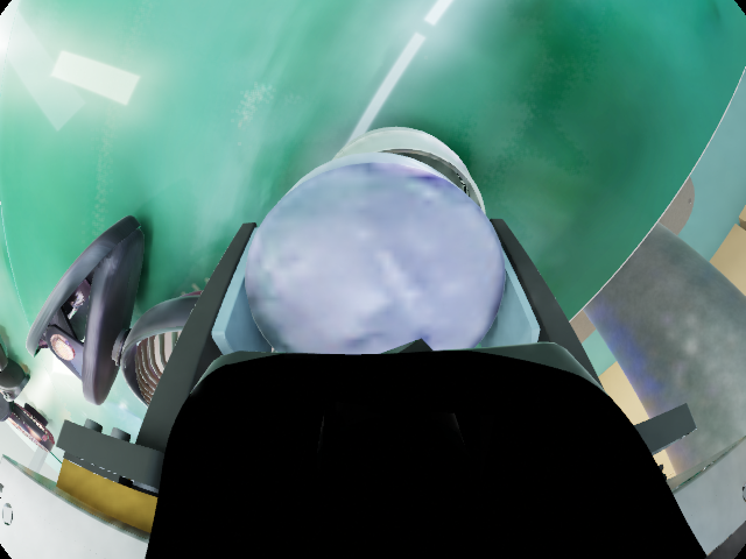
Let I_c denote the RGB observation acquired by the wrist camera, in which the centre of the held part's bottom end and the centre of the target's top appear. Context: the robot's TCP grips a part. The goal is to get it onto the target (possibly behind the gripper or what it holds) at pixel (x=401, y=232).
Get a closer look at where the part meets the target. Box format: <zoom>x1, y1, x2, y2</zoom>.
<zoom>230, 80, 620, 470</zoom>
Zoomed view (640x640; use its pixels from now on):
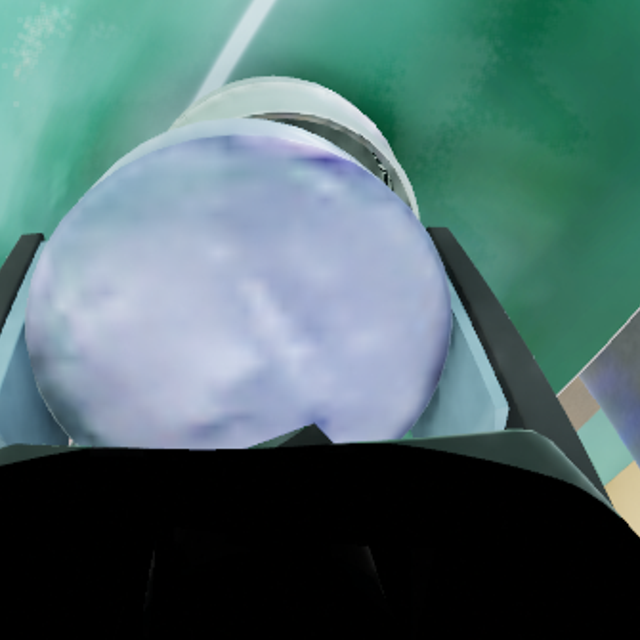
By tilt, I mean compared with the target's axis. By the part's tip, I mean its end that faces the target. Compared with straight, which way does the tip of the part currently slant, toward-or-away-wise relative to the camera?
Away from the camera
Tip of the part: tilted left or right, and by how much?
Left by 2°
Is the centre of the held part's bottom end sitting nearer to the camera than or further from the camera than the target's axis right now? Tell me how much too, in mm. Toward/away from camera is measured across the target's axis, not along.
1 mm further
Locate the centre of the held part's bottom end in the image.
(237, 301)
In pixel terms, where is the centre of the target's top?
(281, 248)
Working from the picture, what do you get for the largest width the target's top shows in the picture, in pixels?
284
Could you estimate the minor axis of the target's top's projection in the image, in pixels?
256
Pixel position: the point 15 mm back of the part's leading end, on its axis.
(240, 347)
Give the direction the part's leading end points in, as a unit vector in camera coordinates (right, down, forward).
[-0.02, -0.49, 0.87]
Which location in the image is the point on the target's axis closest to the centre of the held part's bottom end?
(288, 294)
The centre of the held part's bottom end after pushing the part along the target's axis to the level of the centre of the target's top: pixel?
(237, 255)
